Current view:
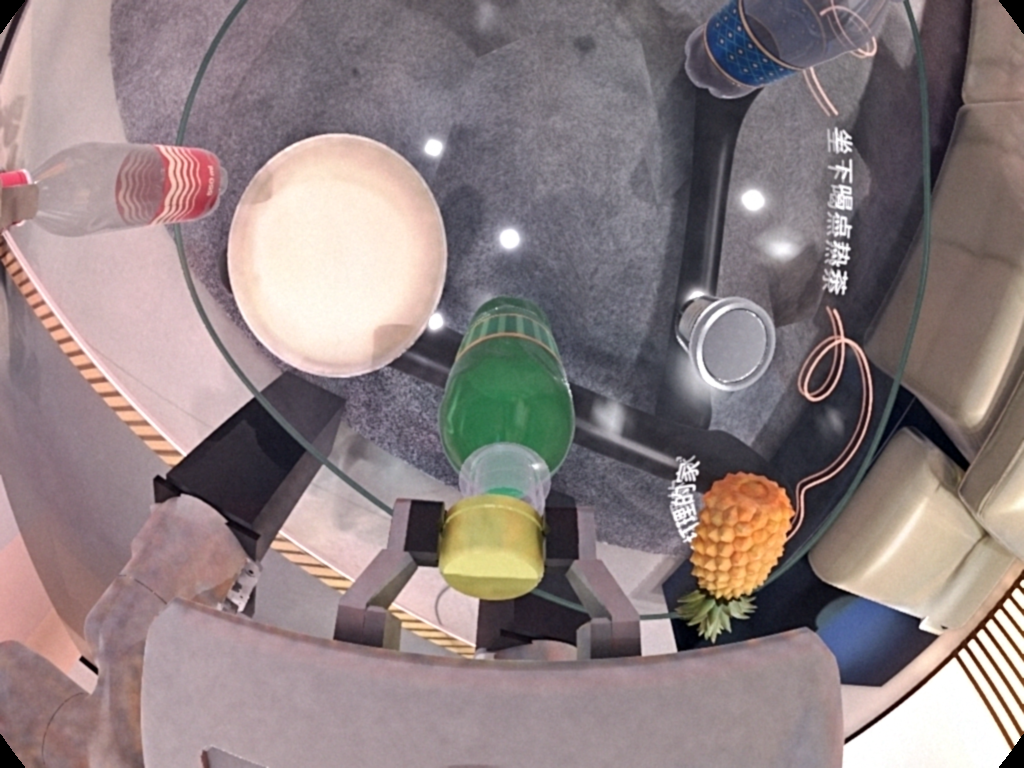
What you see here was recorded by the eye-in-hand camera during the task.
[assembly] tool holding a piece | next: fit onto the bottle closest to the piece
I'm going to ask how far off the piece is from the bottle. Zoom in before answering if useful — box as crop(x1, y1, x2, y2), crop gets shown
crop(410, 450, 590, 630)
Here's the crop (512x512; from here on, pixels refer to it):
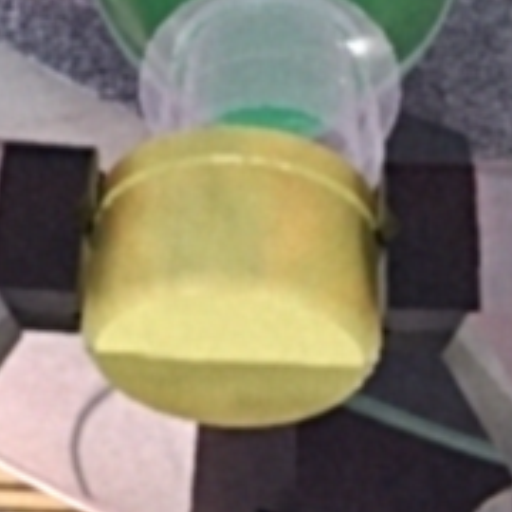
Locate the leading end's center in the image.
[237, 217]
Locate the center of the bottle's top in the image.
[267, 181]
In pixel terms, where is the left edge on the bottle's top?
[155, 175]
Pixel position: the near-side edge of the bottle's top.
[271, 91]
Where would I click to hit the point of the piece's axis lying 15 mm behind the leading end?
[230, 331]
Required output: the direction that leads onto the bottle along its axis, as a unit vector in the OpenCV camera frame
[0.00, -0.38, 0.93]
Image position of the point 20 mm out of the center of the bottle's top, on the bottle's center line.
[263, 304]
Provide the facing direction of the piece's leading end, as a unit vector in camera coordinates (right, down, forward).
[0.02, -0.56, 0.83]
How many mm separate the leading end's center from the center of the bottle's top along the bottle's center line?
6.2 mm
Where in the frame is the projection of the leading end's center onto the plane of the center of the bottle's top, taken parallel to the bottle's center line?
[239, 182]
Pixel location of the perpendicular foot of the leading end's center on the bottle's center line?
[265, 216]
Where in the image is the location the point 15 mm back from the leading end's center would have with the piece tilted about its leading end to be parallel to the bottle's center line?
[232, 313]
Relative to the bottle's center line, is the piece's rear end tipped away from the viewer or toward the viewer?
away
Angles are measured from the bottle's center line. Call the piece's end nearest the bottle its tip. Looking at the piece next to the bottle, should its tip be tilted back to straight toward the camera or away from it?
Its tip should be tilted back away from the camera.
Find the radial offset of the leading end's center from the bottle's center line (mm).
3.1 mm
